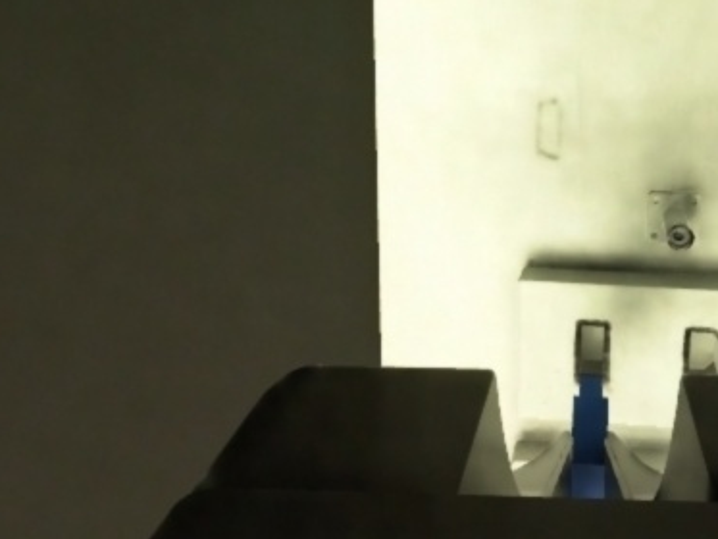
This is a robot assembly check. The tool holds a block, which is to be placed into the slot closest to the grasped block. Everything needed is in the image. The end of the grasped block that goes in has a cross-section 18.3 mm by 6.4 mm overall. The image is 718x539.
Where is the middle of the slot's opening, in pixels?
(592, 353)

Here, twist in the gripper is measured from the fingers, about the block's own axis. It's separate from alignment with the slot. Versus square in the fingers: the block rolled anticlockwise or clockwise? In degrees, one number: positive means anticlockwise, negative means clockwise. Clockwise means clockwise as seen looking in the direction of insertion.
-2

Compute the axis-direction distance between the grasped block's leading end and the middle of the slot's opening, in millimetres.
19.0 mm

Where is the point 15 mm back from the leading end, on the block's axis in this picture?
(588, 444)

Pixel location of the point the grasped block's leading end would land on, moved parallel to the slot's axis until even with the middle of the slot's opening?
(591, 360)

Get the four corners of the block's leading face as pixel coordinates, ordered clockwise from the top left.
(580, 373), (602, 374), (599, 433), (577, 431)

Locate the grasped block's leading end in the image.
(589, 403)

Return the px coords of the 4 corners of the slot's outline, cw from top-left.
(581, 325), (604, 326), (602, 381), (579, 379)

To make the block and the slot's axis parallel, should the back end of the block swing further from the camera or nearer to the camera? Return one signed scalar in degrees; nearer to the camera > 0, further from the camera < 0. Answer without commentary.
-1

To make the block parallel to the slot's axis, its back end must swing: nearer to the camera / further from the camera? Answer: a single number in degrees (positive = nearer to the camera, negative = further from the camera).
-1
